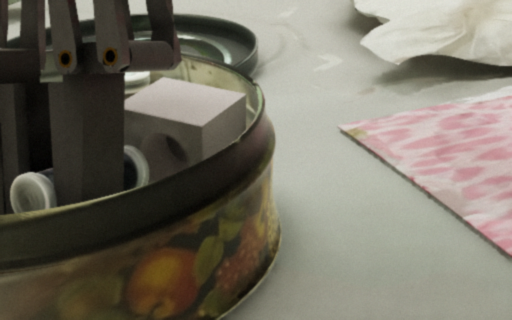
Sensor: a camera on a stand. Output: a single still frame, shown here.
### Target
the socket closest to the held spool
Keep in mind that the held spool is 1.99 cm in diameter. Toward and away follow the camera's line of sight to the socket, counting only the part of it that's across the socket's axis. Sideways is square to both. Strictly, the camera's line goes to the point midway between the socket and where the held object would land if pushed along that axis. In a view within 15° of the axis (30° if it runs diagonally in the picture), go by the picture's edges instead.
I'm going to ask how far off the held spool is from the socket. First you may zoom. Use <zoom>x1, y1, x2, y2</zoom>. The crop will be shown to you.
<zoom>0, 70, 250, 320</zoom>
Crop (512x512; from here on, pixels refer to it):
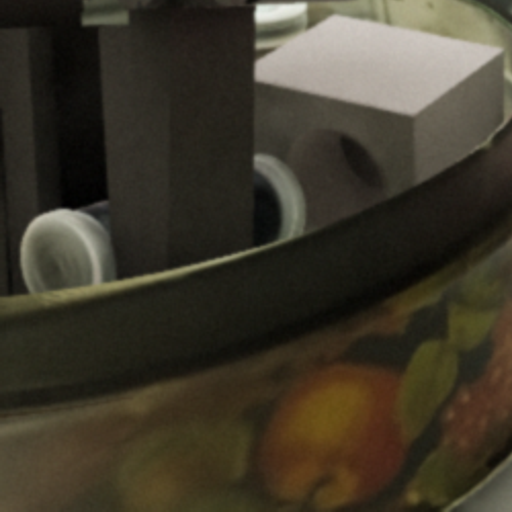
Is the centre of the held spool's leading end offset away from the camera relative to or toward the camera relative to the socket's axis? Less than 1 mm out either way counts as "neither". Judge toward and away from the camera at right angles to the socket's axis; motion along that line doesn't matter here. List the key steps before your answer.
Leading end at (267, 203), socket at (335, 183)
Gap along the axis ≈ 4.6 mm
Pushed straight in, it lands at (279, 194)
Its miss has a component of 51.3 px away from the camera
Scale that way ≈ 3.81 px/mm
Offset = 51.3 / 3.81 = 13.5 mm
So: away
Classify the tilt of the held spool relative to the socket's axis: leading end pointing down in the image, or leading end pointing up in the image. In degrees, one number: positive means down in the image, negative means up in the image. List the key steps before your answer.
Leading end at (267, 203)
50 mm back along its center line: (92, 257)
If it were straight, that would be at (111, 314)
The difference has a component of 56.9 px up in the image
At about 5.67 px/mm, that's 56.9 / 5.67 = 10.0 mm
Its back end leans asin(10.0 / 50) = 12° that way, so its leading end points down in the image
So: 12
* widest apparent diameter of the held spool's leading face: 100 px
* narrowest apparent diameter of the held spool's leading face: 77 px
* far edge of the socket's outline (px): (299, 209)
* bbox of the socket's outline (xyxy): [285, 129, 386, 237]
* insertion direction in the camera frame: [0.44, -0.39, 0.81]
